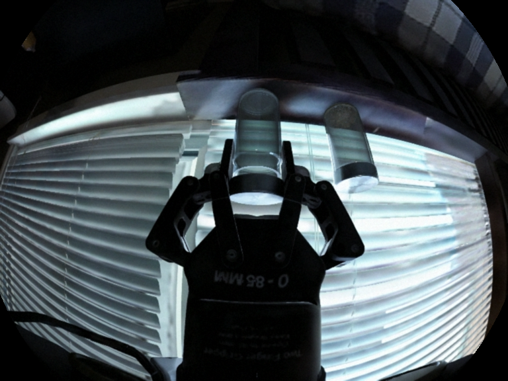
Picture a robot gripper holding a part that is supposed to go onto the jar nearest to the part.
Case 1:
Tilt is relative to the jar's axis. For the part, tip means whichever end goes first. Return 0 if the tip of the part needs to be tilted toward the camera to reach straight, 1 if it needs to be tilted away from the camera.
1
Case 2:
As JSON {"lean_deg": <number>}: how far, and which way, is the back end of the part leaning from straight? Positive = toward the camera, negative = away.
{"lean_deg": -5}
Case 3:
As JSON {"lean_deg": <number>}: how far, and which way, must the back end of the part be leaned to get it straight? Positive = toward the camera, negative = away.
{"lean_deg": 5}
